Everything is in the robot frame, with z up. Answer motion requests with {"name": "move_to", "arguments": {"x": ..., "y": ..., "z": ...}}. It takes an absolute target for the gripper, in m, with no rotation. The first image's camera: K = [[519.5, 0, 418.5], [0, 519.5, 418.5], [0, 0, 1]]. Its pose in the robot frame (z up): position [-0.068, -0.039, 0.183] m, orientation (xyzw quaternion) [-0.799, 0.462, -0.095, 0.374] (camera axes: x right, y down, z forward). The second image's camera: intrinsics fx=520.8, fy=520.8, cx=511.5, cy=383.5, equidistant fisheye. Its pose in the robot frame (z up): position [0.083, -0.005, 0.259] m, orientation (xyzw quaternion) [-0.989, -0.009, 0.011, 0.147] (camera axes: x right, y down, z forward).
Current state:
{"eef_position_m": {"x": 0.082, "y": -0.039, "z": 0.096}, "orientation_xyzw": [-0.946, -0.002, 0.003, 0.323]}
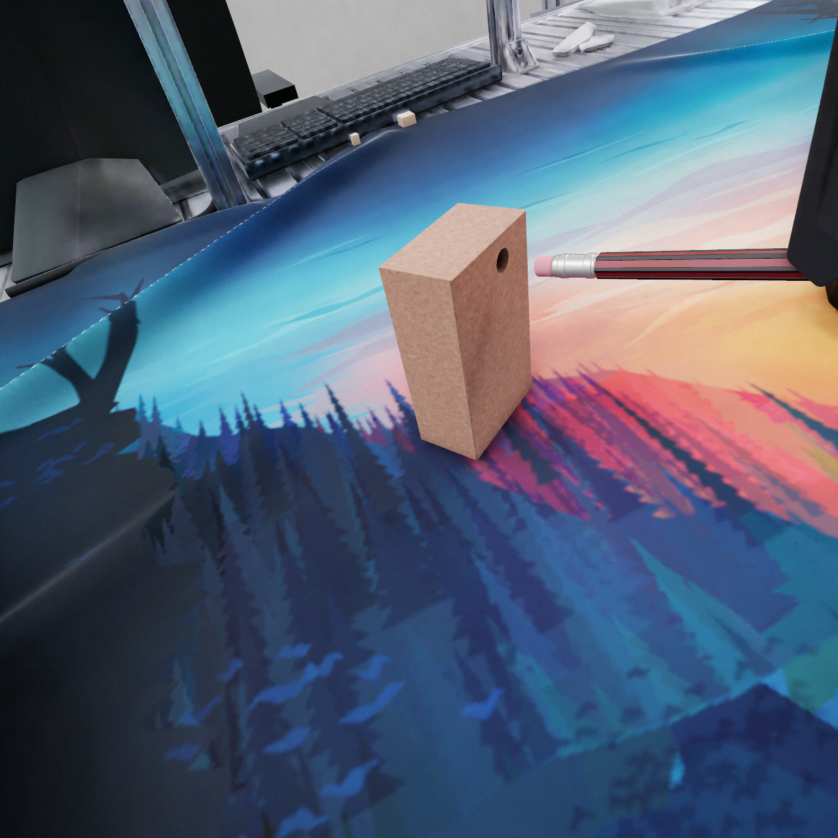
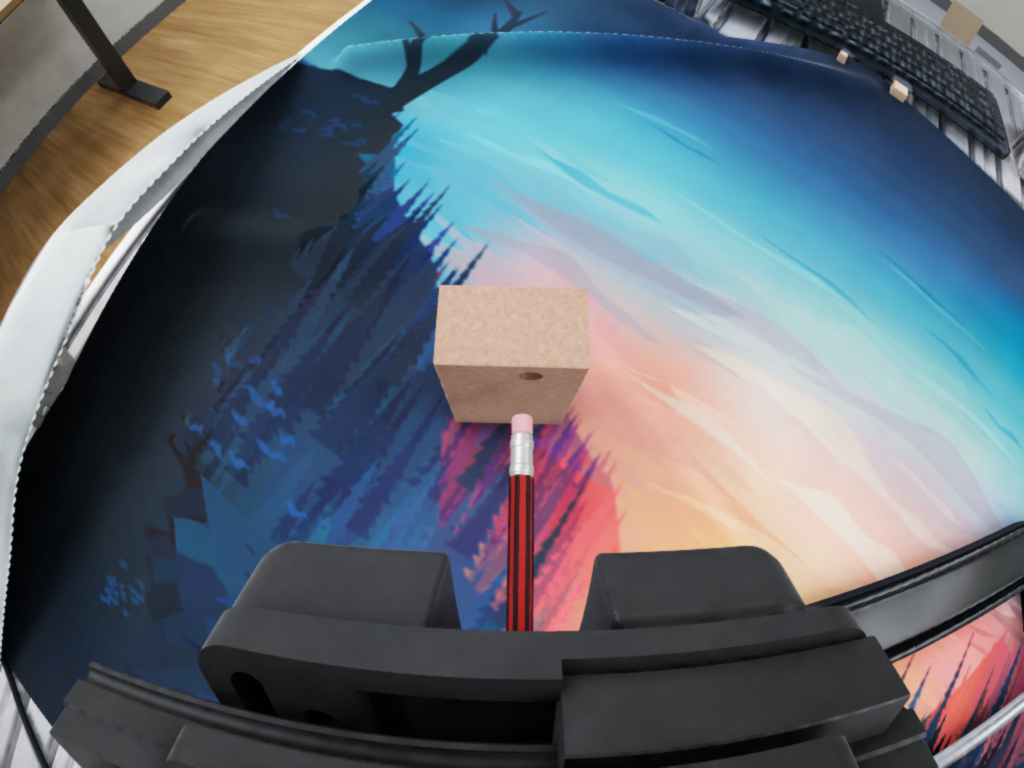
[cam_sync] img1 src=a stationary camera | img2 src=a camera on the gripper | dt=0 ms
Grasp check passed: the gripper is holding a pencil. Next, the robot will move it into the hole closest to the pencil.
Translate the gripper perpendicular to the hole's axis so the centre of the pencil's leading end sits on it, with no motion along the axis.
{"name": "move_to", "arguments": {"x": 0.085, "y": -0.039, "z": 0.094}}

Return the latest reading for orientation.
[-0.946, -0.002, 0.003, 0.323]
